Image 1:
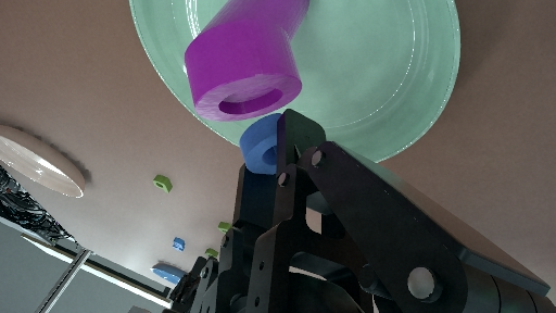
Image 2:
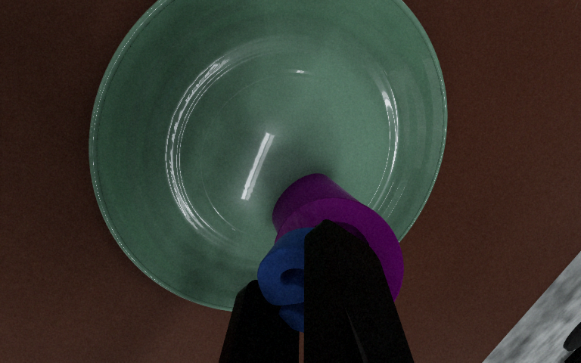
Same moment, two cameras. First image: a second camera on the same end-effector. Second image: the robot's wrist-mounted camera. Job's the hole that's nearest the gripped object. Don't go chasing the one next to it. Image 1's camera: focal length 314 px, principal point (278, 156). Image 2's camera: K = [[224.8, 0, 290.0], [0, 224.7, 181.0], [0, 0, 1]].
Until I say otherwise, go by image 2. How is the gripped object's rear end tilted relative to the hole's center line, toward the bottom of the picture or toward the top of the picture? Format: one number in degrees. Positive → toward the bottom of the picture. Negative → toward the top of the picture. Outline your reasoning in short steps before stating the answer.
Leading end at (316, 268)
10 mm back along its center line: (307, 289)
If it were straight, that would be at (312, 278)
The difference has a component of 12.8 px toward the bottom of the picture
At about 3.44 px/mm, that's 12.8 / 3.44 = 3.7 mm
Its rear end leans asin(3.7 / 10) = 22° that way, so its leading end points toward the top of the picture
=> 22
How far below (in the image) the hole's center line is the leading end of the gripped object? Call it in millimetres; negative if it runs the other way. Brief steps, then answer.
Leading end at (316, 268), hole at (333, 261)
Gap along the axis ≈ 19.5 mm
Pushed straight in, it lands at (322, 255)
Its miss has a component of 5.3 px toward the top of the picture
Scale that way ≈ 2.42 px/mm
Offset = 5.3 / 2.42 = 2.2 mm
=> -2.2
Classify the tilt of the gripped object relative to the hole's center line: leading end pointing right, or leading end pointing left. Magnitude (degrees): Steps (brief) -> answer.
Leading end at (316, 268)
10 mm back along its center line: (307, 289)
If it were straight, that would be at (312, 278)
The difference has a component of 4.6 px left
At about 3.3 px/mm, that's 4.6 / 3.3 = 1.4 mm
Its rear end leans asin(1.4 / 10) = 8° that way, so its leading end points right
=> right, 8°
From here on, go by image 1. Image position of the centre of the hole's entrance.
(250, 101)
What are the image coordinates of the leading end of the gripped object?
(269, 136)
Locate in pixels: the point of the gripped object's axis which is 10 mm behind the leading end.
(275, 152)
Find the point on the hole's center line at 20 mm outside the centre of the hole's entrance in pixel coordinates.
(259, 139)
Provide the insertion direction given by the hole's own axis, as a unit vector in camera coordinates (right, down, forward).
[-0.25, -0.95, 0.18]
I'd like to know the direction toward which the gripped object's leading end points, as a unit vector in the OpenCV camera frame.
[-0.32, -0.78, 0.54]
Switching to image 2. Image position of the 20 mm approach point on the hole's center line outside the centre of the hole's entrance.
(330, 276)
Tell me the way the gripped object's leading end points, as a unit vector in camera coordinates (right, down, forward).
[0.36, -0.29, 0.89]
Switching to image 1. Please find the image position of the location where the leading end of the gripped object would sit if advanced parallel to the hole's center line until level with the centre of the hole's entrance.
(259, 100)
